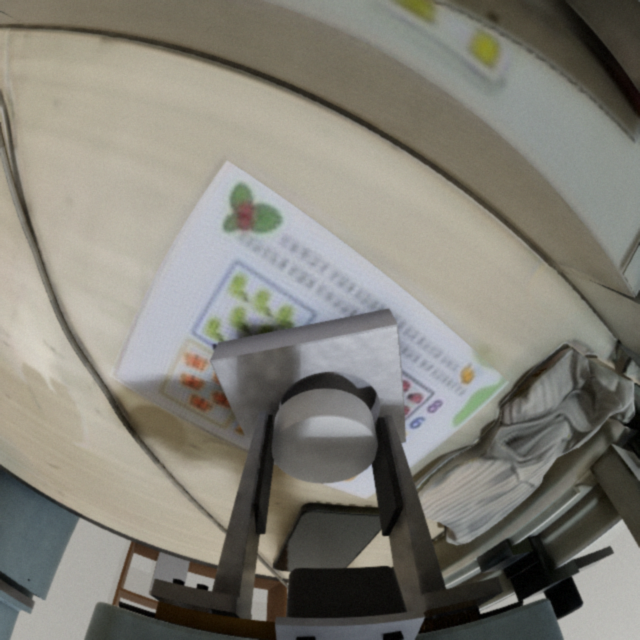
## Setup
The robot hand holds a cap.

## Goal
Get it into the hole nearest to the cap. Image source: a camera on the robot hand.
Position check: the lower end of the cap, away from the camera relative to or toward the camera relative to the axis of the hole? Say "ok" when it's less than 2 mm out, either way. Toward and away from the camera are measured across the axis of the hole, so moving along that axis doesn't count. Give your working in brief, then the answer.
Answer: Leading end at (323, 426), hole at (329, 412)
Gap along the axis ≈ 5.4 mm
Pushed straight in, it lands at (323, 419)
Its miss has a component of 6.4 px away from the camera
Scale that way ≈ 1.32 px/mm
Offset = 6.4 / 1.32 = 4.8 mm
=> Away
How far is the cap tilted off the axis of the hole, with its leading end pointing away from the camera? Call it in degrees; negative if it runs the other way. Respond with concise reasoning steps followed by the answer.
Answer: If it were straight, the cap would be seen about 45° from end-on
It's seen about 45° from end-on
Its tail end leans 45 - 45 = 0°
=> 0
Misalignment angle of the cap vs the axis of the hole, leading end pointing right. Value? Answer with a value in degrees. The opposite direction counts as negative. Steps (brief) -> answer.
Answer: Leading end at (323, 426)
10 mm back along its center line: (324, 440)
If it were straight, that would be at (324, 440)
The difference has a component of 0.3 px left
At about 1.97 px/mm, that's 0.3 / 1.97 = 0.2 mm
Its tail end leans asin(0.2 / 10) = 1° that way, so its leading end points right
=> +1
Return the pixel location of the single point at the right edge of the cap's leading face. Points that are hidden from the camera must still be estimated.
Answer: (372, 422)
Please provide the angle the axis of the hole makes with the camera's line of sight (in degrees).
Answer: 43 degrees
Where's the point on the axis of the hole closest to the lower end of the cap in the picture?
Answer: (330, 419)
